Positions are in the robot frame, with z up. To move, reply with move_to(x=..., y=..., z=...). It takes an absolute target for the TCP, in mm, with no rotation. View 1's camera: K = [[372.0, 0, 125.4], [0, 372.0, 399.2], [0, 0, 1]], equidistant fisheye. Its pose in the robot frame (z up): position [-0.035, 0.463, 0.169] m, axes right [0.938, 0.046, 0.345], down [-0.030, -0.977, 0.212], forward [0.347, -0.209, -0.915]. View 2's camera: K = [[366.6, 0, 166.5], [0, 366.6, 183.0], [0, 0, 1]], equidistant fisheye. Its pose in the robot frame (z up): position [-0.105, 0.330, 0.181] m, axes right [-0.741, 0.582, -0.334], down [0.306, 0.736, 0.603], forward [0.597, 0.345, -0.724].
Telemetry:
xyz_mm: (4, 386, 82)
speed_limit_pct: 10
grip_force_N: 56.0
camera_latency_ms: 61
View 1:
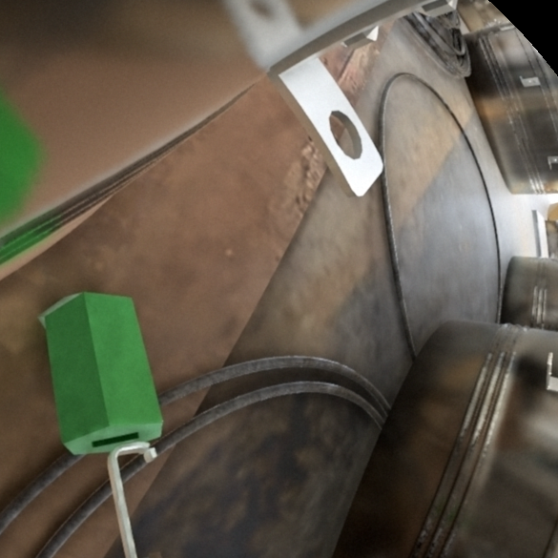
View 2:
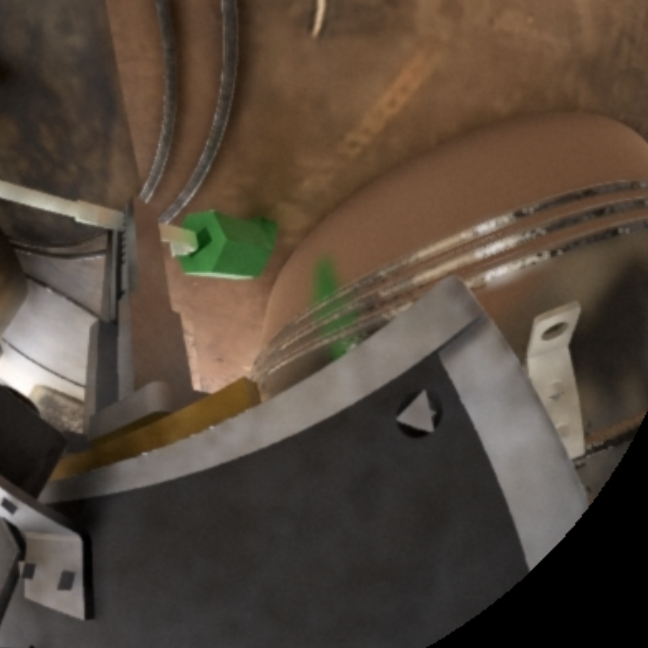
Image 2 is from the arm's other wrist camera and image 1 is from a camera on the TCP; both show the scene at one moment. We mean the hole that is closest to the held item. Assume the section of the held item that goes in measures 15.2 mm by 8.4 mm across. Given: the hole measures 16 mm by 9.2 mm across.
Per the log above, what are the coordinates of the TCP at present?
(4, 386, 82)

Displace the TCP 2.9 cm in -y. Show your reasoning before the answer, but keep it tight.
Now at (4, 386, 82)
Move by (0, -29, 0)
x: 4 + 0 = 4
y: 386 - 29 = 357
z: 82 + 0 = 82
Answer: move_to(x=4, y=357, z=82)
